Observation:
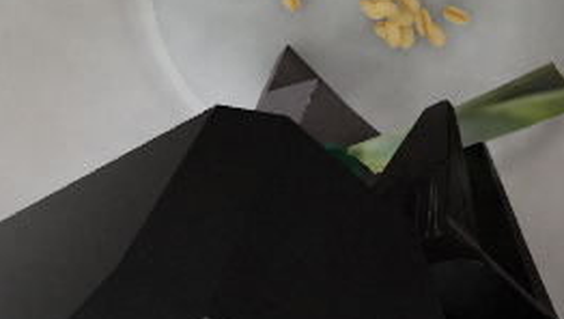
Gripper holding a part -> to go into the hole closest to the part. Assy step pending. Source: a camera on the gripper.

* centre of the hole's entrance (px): (342, 164)
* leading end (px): (361, 158)
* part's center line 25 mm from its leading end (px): (410, 139)
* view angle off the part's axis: 53°
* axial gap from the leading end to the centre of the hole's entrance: 1 mm
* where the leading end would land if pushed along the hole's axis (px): (358, 158)
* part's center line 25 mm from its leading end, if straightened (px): (410, 151)
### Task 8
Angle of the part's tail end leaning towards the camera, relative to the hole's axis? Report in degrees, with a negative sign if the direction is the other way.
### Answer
-3
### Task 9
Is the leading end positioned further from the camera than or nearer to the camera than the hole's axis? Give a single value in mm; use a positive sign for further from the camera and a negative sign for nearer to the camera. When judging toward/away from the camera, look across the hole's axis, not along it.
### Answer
9
